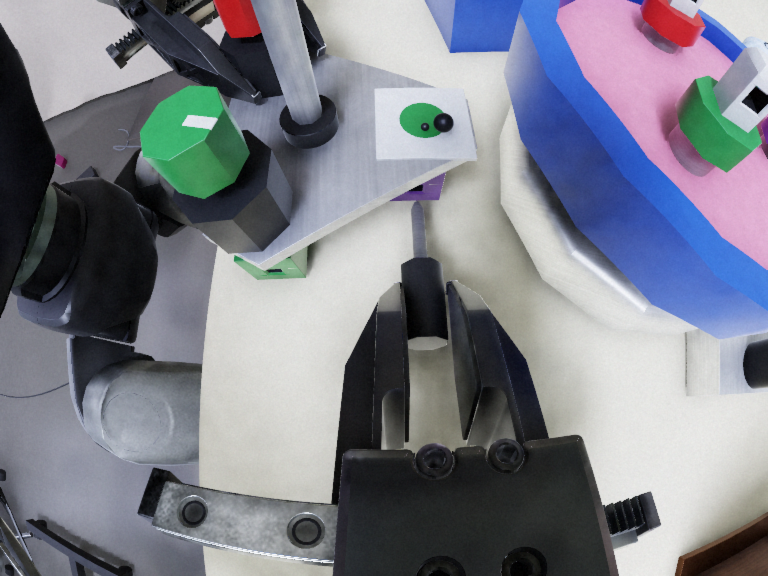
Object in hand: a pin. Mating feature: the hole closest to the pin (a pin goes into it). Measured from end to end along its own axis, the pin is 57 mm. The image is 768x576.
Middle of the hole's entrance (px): (415, 189)
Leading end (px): (416, 202)
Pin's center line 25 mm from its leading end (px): (420, 256)
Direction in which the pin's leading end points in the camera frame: [-0.01, -0.89, 0.45]
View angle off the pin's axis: 50 degrees
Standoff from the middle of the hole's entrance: 8.4 mm
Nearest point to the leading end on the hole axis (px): (416, 207)
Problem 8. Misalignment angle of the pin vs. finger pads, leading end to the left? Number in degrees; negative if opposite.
0
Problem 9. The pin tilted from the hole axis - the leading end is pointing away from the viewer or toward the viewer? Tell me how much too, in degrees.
12 degrees away
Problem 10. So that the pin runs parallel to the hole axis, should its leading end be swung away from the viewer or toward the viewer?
Toward
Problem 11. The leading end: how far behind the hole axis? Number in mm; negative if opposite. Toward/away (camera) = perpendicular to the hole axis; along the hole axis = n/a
-4.0
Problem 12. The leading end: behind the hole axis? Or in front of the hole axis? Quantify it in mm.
4.0 mm in front
